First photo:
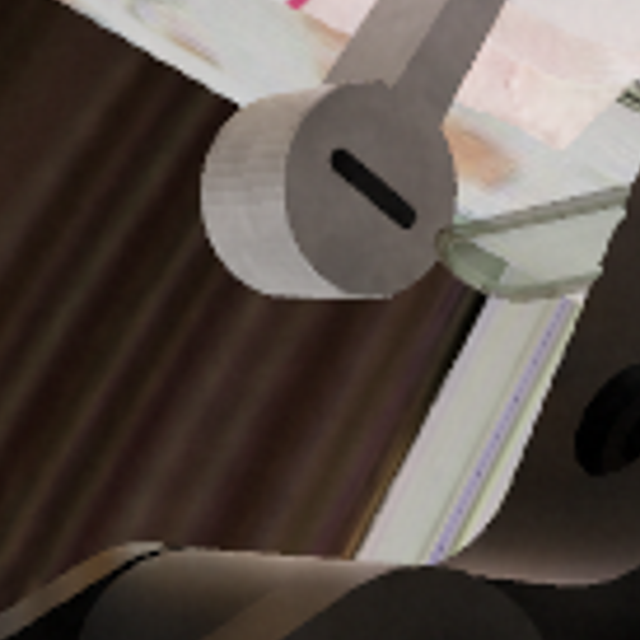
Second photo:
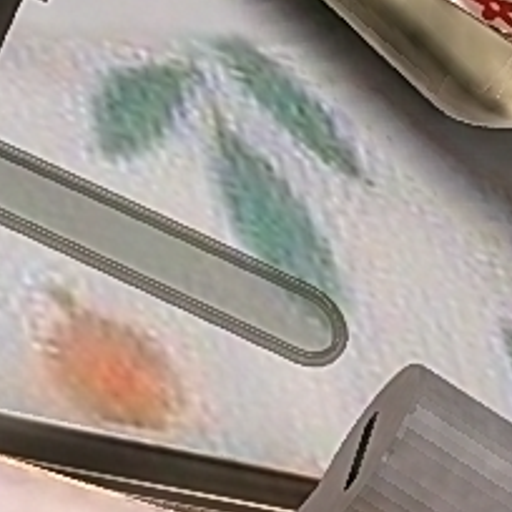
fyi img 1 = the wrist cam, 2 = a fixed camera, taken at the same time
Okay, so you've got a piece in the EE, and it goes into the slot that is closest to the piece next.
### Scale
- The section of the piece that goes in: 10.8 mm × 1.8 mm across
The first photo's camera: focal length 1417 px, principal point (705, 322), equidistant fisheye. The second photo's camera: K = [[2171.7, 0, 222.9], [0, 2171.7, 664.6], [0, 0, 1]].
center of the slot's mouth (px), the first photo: (374, 188)
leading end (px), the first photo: (456, 271)
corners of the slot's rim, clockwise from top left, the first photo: (338, 142), (420, 212), (408, 234), (326, 164)
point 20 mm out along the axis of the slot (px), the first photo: (515, 179)
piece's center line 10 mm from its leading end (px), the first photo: (524, 255)
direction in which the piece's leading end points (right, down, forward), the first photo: [-0.72, 0.11, 0.69]
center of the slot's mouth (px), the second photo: (360, 451)
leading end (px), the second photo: (346, 343)
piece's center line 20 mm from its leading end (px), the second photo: (161, 260)
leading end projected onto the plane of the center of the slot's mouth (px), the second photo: (398, 376)
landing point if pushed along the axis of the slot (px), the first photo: (415, 271)
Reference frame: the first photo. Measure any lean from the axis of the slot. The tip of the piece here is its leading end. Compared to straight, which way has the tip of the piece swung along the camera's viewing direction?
Away from the camera
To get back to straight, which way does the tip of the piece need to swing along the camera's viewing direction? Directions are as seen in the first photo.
Toward the camera
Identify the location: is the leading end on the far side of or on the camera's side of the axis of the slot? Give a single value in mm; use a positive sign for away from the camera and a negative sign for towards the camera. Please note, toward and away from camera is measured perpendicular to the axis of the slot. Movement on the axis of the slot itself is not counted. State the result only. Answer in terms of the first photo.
+5
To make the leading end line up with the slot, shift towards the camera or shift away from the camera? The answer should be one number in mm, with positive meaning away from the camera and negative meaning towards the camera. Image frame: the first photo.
-5
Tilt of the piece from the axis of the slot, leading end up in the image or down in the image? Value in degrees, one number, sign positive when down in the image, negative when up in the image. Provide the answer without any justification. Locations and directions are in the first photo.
+8
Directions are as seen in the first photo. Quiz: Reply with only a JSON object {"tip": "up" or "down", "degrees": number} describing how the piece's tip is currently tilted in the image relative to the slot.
{"tip": "down", "degrees": 8}
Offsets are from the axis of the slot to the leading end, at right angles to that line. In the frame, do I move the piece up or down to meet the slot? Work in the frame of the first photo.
up
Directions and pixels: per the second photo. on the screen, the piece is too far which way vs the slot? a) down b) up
b
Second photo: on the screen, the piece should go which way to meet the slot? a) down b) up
a
